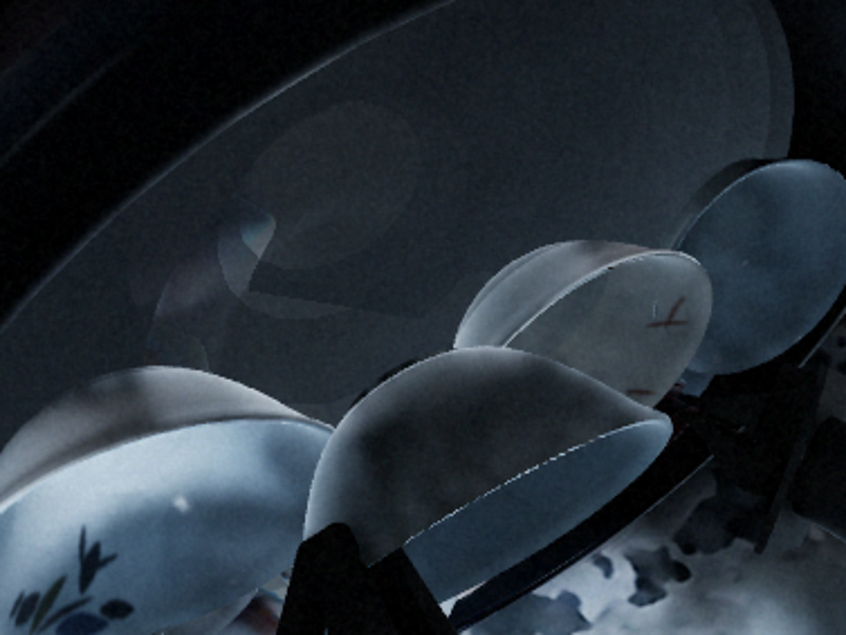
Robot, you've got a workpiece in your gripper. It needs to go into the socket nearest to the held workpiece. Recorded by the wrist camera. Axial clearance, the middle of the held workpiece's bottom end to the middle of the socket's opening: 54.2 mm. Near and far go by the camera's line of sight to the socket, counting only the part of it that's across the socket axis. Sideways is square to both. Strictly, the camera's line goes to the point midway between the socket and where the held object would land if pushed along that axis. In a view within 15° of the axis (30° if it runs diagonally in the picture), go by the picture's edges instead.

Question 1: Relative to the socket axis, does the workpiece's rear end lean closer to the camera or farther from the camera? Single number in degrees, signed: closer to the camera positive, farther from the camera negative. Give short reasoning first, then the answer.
Leading end at [410, 399]
30 mm back along its center line: [462, 488]
If it were straight, that would be at [465, 485]
The difference has a component of 0.9 px farther from the camera
At about 1.11 px/mm, that's 0.9 / 1.11 = 0.8 mm
Its rear end leans asin(0.8 / 30) = 2° that way, so its leading end points closer to the camera
Answer: -2

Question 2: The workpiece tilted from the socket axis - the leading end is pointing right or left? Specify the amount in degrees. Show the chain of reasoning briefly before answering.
Leading end at [410, 399]
30 mm back along its center line: [462, 488]
If it were straight, that would be at [465, 485]
The difference has a component of 4.7 px left
At about 3.77 px/mm, that's 4.7 / 3.77 = 1.2 mm
Its rear end leans asin(1.2 / 30) = 2° that way, so its leading end points right
Answer: 2° right

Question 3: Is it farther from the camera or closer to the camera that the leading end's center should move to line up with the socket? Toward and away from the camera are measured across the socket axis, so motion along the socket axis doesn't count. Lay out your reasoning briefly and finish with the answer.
Leading end at [410, 399], socket at [352, 218]
Gap along the axis ≈ 54.2 mm
Pushed straight in, it lands at [325, 273]
Its miss has a component of 29.2 px farther from the camera
Scale that way ≈ 2.05 px/mm
Offset = 29.2 / 2.05 = 14.2 mm
Answer: Closer
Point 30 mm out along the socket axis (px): [402, 281]
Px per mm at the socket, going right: 3.2
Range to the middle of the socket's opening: 20.3 cm
